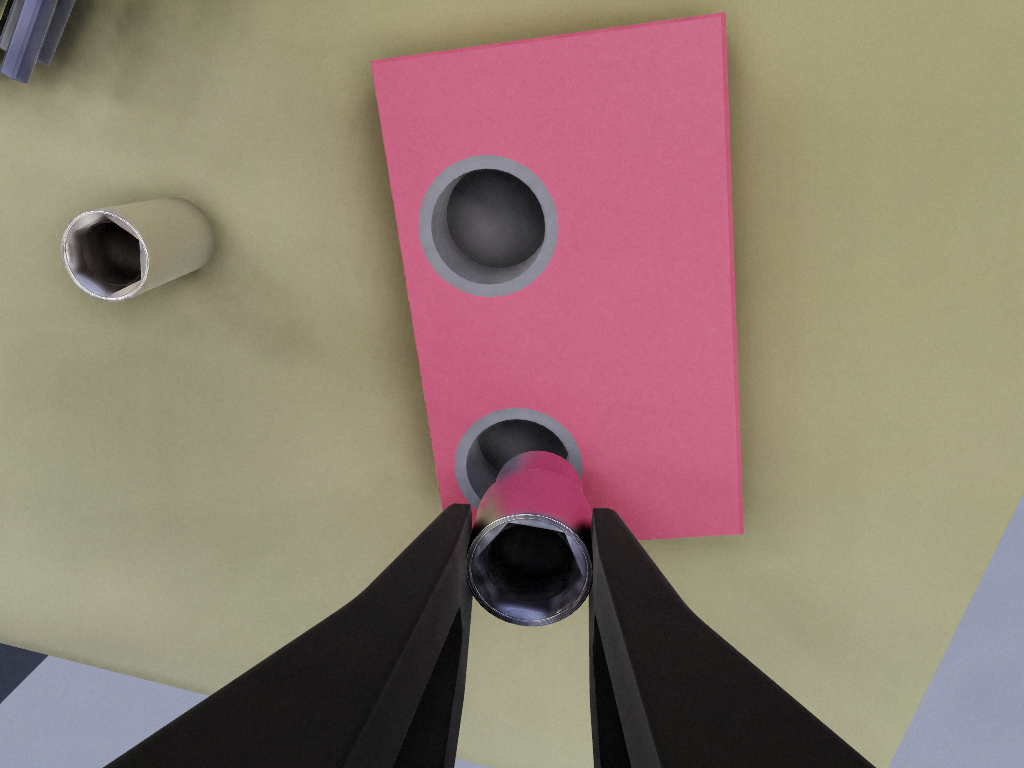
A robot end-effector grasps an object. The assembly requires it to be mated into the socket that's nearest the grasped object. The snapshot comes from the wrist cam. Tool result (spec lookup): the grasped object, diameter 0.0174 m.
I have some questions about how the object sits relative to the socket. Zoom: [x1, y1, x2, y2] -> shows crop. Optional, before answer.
[440, 360, 700, 620]
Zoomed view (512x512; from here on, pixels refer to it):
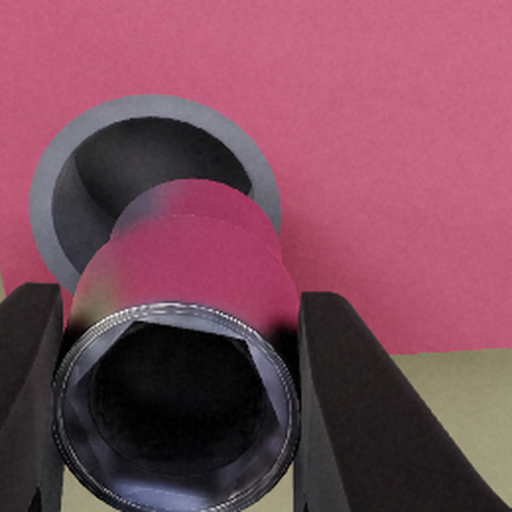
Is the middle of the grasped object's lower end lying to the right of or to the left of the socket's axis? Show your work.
Leading end at [194, 256], socket at [154, 213]
Gap along the axis ≈ 8.3 mm
Pushed straight in, it lands at [200, 215]
Its miss has a component of 45.8 px to the right
Scale that way ≈ 11.43 px/mm
Offset = 45.8 / 11.43 = 4.0 mm
Final answer: right
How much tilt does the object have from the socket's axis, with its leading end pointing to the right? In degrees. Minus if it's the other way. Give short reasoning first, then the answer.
Leading end at [194, 256]
20 mm back along its center line: [179, 381]
If it were straight, that would be at [178, 380]
The difference has a component of 0.4 px to the right
At about 14.16 px/mm, that's 0.4 / 14.16 = 0.0 mm
Its rear end leans asin(0.0 / 20) = 0° that way
Final answer: 0
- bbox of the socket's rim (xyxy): [51, 116, 257, 306]
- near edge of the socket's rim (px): [169, 117]
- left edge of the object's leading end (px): [109, 242]
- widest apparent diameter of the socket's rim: 206 px
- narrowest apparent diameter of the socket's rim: 187 px
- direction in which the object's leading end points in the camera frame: [0.09, -0.31, 0.95]
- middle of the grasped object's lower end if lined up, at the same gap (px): [145, 254]
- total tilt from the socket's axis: 0°
